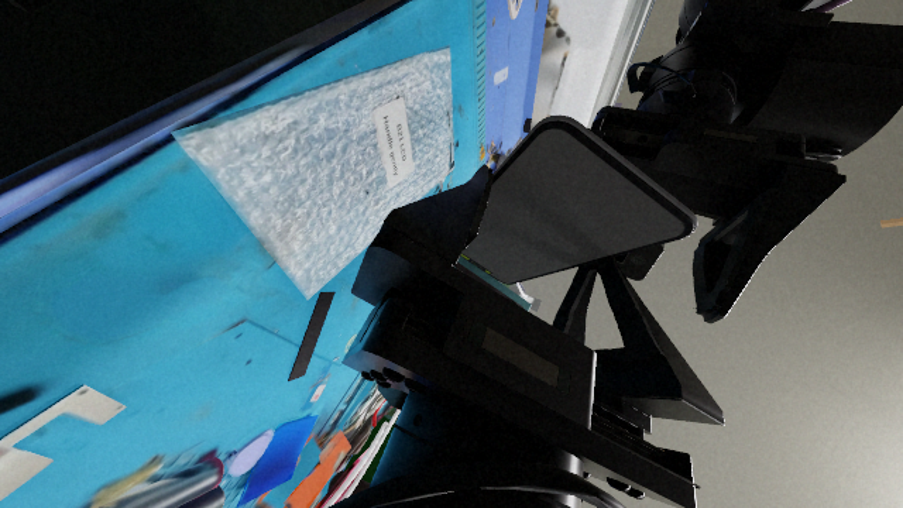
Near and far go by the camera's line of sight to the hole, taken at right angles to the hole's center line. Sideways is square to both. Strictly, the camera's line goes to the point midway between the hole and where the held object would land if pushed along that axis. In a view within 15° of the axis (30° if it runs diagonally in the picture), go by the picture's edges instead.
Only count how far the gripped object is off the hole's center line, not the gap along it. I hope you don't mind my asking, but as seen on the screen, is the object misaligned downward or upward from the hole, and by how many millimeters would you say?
Upward, 16.7 mm

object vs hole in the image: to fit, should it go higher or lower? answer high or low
low

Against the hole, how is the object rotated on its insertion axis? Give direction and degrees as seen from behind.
Anticlockwise 2°
